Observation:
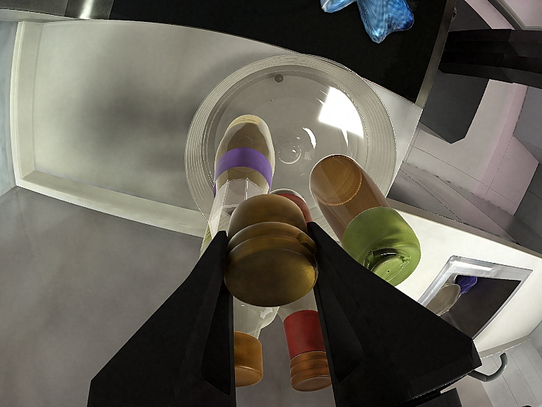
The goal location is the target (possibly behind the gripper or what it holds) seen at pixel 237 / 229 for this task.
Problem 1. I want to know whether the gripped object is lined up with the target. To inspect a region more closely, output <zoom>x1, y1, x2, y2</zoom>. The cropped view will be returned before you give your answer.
<zoom>200, 150, 370, 320</zoom>
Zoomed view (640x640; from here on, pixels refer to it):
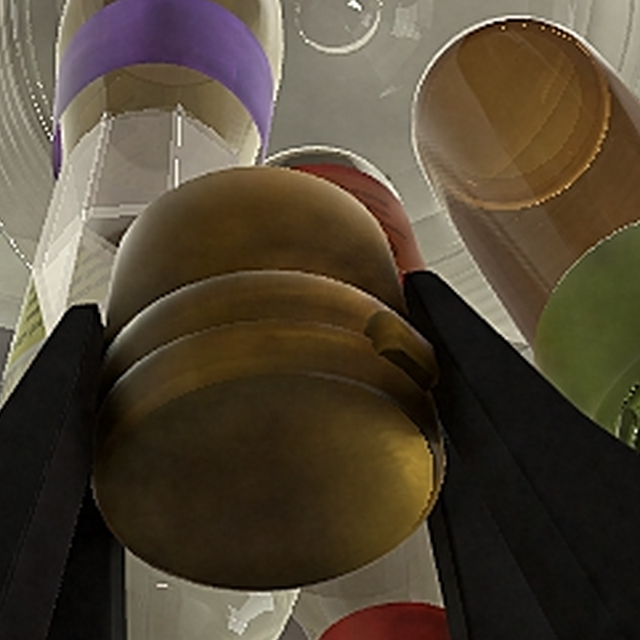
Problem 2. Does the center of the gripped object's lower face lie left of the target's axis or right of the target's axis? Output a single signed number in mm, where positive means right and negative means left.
13.5
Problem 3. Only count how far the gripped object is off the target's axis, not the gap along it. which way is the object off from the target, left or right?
right
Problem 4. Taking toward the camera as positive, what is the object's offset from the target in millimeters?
4.5 mm
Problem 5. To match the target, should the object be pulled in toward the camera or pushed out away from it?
Pushed out
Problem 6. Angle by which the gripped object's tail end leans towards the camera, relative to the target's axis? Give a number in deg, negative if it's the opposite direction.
-4
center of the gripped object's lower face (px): (253, 285)
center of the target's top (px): (142, 298)
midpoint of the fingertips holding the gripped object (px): (254, 327)
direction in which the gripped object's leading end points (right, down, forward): [-0.06, -0.53, 0.85]
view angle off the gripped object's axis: 37°
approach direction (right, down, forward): [-0.06, -0.47, 0.88]
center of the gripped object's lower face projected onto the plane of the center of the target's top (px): (252, 269)
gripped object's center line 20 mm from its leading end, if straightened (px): (261, 391)
